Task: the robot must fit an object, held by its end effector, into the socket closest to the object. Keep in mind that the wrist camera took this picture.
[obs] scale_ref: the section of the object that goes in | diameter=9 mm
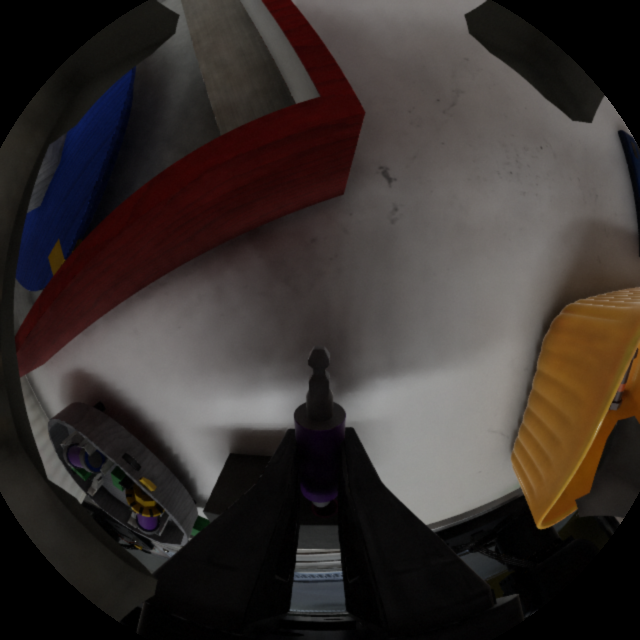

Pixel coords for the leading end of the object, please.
(321, 502)
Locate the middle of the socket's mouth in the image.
(325, 506)
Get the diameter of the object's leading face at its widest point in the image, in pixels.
16 px
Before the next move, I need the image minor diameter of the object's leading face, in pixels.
12 px
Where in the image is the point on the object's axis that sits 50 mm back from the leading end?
(320, 430)
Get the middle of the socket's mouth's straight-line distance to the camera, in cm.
13.6 cm
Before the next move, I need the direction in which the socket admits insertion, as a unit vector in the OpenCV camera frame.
[0.07, 0.96, 0.26]
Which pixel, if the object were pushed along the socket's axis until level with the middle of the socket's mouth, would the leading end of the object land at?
(321, 507)
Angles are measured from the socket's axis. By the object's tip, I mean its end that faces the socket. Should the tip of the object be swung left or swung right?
It should be swung right.
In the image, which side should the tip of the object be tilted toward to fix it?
Right
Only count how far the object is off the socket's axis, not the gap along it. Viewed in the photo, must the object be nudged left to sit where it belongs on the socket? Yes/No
No
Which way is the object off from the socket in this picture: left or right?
left
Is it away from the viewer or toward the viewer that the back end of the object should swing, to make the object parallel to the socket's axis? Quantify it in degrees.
Away, 1°
